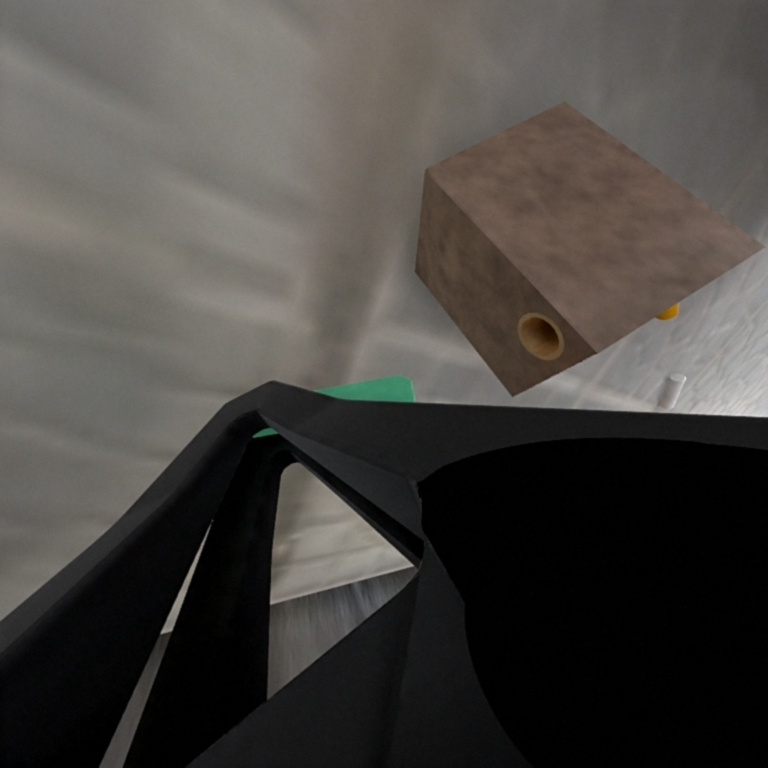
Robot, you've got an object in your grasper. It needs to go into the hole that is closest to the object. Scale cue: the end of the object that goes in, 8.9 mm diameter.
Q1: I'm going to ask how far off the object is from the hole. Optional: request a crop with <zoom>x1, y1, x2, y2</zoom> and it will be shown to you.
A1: <zoom>280, 180, 620, 520</zoom>
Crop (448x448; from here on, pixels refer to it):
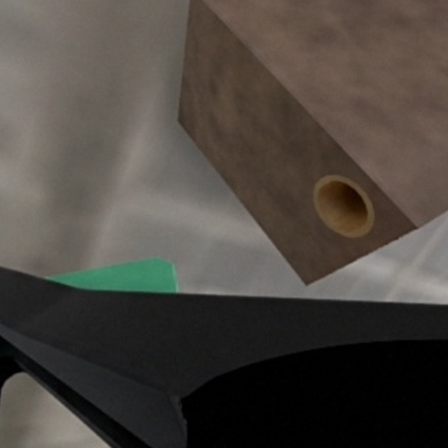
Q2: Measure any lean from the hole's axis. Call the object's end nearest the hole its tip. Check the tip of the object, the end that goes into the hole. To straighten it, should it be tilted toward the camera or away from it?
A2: Away from it
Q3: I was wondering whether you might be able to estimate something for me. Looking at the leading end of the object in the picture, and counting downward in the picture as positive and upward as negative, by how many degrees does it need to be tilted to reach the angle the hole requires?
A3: -21.1°
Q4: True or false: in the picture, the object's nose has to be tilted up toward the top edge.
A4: True
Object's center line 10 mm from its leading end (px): (121, 287)
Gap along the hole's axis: 30.8 mm
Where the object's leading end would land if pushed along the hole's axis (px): (313, 195)
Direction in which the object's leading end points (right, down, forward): [0.96, -0.18, -0.20]
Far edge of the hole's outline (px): (324, 216)
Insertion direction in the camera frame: [0.86, -0.50, 0.11]
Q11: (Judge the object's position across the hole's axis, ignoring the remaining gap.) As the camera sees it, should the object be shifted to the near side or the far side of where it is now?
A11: the near side
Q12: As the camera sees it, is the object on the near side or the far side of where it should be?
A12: the far side
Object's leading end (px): (175, 277)
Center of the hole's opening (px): (341, 207)
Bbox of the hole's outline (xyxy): [317, 180, 367, 232]
